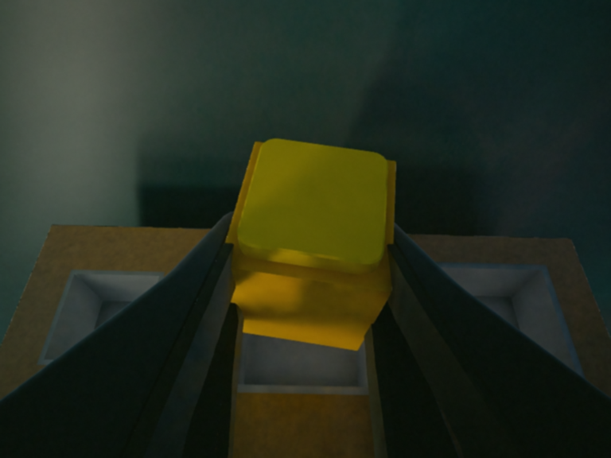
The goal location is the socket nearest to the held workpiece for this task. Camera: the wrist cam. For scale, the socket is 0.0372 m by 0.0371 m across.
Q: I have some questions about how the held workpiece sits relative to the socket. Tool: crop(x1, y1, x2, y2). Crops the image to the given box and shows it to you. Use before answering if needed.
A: crop(140, 148, 450, 458)
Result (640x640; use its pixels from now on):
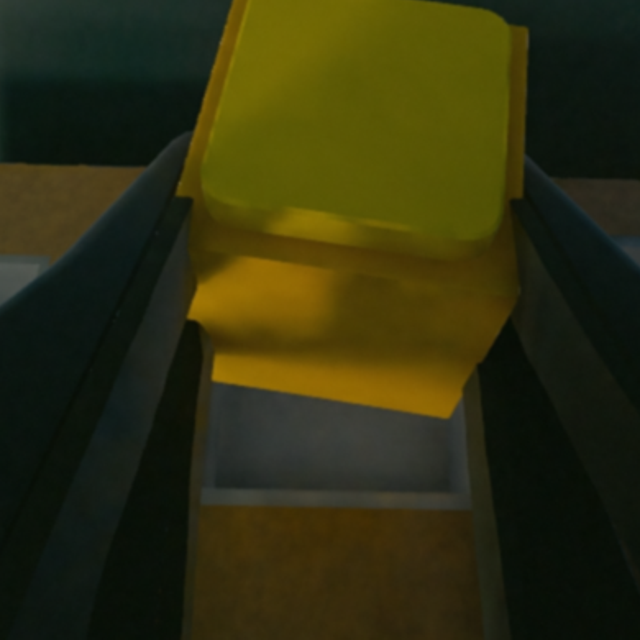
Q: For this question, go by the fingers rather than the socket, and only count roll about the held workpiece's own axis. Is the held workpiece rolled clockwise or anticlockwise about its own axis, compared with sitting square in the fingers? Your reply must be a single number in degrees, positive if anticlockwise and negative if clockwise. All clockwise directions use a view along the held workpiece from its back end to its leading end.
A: -7.7
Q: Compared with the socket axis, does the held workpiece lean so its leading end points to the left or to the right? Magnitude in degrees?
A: 1.1 degrees left
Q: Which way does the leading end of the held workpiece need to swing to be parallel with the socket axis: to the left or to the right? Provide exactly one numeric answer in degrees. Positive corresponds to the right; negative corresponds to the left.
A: 1.1
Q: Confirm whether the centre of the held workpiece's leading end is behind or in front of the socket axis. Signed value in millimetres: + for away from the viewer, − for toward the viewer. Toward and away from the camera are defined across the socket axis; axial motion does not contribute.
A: 6
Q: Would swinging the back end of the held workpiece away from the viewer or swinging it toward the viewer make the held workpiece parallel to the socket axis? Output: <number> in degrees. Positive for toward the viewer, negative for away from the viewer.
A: -0.3
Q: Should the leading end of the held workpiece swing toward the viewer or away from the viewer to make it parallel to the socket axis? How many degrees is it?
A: 0.3 degrees toward
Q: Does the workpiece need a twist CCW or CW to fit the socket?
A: It needs a 7.5° twist CCW.
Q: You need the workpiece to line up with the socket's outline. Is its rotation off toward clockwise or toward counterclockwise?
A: It's off toward clockwise.
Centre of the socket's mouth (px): (337, 354)
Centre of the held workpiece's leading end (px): (343, 285)
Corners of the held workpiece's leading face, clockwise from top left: (252, 171), (466, 203), (449, 419), (202, 380)
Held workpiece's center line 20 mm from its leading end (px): (351, 215)
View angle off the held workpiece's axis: 23.9 degrees
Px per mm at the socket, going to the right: 6.9
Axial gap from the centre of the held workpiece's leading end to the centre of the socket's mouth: 11 mm
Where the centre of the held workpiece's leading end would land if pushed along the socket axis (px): (341, 315)
